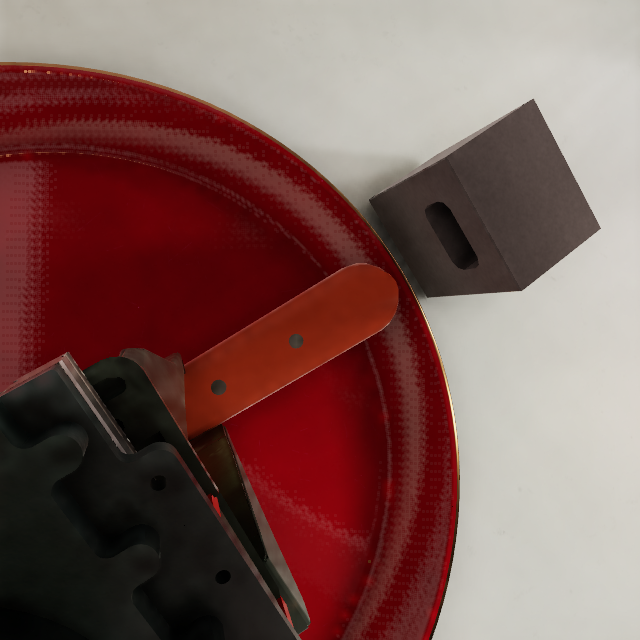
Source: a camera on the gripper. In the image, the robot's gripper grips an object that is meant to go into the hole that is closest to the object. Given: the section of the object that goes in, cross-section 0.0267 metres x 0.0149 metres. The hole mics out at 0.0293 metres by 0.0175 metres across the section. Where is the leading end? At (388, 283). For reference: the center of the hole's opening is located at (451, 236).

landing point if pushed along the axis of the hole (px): (446, 241)
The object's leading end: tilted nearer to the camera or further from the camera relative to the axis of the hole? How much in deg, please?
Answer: nearer, 1.4 deg
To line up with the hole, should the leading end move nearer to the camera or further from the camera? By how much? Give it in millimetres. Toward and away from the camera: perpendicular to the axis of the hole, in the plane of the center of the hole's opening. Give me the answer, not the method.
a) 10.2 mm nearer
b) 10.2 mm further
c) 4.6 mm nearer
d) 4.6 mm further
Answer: c
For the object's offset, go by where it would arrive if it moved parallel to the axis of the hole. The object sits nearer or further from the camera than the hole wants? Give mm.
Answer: Further, 4.6 mm.
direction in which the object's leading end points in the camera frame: [0.84, -0.50, 0.22]
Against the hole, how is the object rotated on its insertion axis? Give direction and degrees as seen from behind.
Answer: Anticlockwise 2.4°
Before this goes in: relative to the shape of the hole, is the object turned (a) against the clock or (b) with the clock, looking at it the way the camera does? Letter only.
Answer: a
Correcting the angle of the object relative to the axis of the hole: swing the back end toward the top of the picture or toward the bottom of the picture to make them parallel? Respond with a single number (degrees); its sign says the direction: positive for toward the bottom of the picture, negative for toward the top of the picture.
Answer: +4.8
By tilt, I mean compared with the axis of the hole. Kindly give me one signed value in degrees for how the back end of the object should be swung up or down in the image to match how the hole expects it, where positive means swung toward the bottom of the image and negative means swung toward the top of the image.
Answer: +4.8°
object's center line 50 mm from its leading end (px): (274, 350)
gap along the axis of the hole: 30.1 mm
